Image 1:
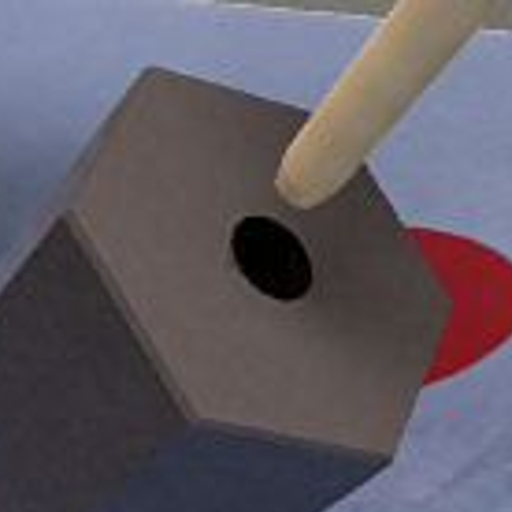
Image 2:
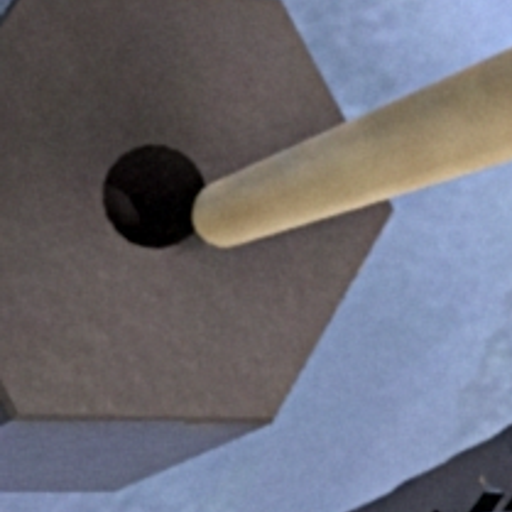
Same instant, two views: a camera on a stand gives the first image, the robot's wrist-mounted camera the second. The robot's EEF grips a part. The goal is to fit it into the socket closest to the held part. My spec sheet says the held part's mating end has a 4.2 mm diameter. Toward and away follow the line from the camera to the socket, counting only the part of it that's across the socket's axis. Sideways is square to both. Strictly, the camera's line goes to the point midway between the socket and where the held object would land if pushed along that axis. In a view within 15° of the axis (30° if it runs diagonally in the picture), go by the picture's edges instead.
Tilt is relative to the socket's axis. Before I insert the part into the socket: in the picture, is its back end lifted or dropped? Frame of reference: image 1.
Lifted
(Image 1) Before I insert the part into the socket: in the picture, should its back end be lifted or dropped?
Dropped
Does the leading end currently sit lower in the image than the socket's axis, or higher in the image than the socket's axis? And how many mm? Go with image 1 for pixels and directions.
higher, 2 mm
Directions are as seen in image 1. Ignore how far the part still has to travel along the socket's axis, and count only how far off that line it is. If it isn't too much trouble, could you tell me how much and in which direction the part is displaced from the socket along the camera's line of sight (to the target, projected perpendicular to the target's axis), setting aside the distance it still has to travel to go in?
2 mm toward the camera
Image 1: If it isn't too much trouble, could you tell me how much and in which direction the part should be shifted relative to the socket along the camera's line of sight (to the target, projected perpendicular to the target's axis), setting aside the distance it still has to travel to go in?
2 mm away from the camera
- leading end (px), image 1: (296, 189)
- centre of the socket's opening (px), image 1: (272, 258)
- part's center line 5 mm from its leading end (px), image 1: (351, 121)
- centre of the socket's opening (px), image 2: (155, 196)
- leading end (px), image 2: (216, 217)
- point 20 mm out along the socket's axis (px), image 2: (293, 118)
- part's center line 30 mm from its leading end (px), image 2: (415, 141)
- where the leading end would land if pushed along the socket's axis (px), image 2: (179, 237)
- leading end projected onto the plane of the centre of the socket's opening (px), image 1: (236, 251)
